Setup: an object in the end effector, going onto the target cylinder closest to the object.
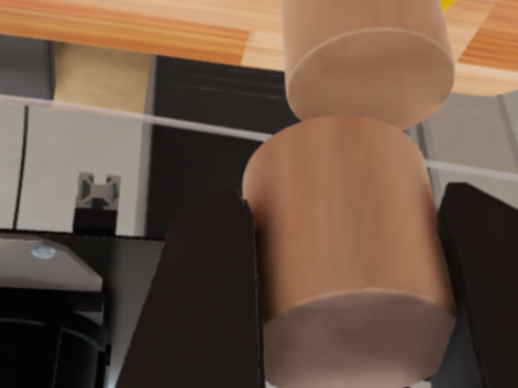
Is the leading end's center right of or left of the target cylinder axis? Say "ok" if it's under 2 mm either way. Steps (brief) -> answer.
Leading end at (333, 180), target cylinder at (370, 90)
Gap along the axis ≈ 15.8 mm
Pushed straight on, it lands at (326, 102)
Its miss has a component of 45.3 px left
Scale that way ≈ 5.9 px/mm
Offset = 45.3 / 5.9 = 7.7 mm
=> Left
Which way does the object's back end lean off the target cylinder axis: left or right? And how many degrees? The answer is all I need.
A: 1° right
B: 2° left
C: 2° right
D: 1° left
C
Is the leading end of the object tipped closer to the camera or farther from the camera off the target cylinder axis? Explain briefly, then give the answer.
If it were straight, the object would be seen about 58° from end-on
It's seen about 48° from end-on
Its back end leans 58 - 48 = 10° closer to the camera, so its leading end points farther from the camera
=> Farther
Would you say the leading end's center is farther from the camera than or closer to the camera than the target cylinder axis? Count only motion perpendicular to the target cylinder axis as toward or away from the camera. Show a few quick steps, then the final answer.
Leading end at (333, 180), target cylinder at (370, 90)
Gap along the axis ≈ 15.8 mm
Pushed straight on, it lands at (326, 102)
Its miss has a component of 6.4 px farther from the camera
Scale that way ≈ 3.69 px/mm
Offset = 6.4 / 3.69 = 1.7 mm
=> Farther
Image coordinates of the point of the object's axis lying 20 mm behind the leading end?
(346, 285)
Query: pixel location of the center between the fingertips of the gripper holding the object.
(342, 234)
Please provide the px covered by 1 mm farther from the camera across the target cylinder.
3.8
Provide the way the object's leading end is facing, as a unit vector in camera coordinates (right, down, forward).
[-0.06, -0.75, 0.66]
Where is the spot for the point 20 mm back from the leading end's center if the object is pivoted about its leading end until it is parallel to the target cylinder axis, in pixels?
(345, 296)
